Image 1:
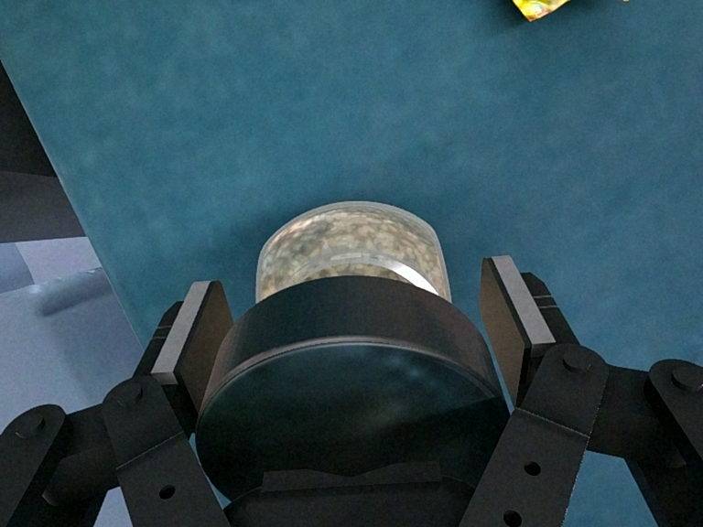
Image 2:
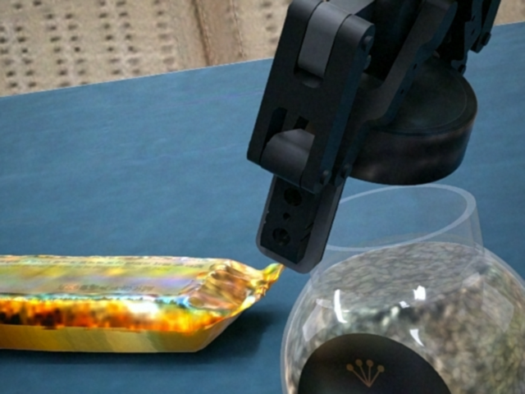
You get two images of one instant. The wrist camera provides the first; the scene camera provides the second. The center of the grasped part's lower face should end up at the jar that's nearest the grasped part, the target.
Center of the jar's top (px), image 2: (388, 216)
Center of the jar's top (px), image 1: (356, 351)
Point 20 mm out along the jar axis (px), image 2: (378, 161)

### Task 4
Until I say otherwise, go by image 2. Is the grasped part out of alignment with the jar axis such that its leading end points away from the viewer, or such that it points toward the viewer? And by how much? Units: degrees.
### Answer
16° away
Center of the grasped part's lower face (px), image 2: (369, 131)
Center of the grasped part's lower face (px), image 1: (353, 386)
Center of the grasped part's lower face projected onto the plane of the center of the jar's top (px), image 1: (354, 349)
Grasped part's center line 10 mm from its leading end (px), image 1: (354, 420)
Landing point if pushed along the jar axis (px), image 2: (386, 216)

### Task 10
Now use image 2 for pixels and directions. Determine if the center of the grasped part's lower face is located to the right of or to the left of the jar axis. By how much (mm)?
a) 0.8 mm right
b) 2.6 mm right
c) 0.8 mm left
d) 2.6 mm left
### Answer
c

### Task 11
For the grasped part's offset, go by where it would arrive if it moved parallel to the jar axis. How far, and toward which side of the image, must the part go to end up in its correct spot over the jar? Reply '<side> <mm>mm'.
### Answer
right 0.8mm
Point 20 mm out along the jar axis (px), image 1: (356, 373)
